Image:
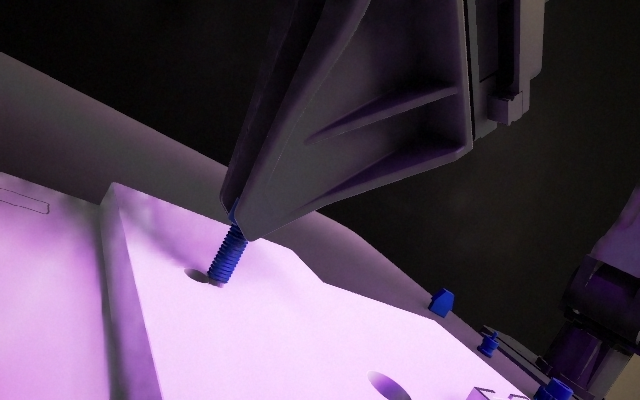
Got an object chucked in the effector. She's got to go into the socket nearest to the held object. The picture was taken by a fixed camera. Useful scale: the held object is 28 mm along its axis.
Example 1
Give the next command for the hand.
Swing the object's tail end 2° to the near side, pivoting on its lower end. Move the object 6.3 mm left and 1.0 mm to the near side. Then push it straight in.

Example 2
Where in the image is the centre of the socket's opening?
(196, 275)

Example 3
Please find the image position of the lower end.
(217, 277)

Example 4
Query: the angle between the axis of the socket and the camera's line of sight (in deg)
69°

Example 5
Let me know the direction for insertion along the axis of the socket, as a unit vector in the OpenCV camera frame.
[-0.49, 0.87, 0.07]

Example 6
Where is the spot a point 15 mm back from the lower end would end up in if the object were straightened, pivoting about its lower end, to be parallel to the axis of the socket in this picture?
(238, 239)

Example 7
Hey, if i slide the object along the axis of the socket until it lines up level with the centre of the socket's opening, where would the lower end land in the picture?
(214, 282)
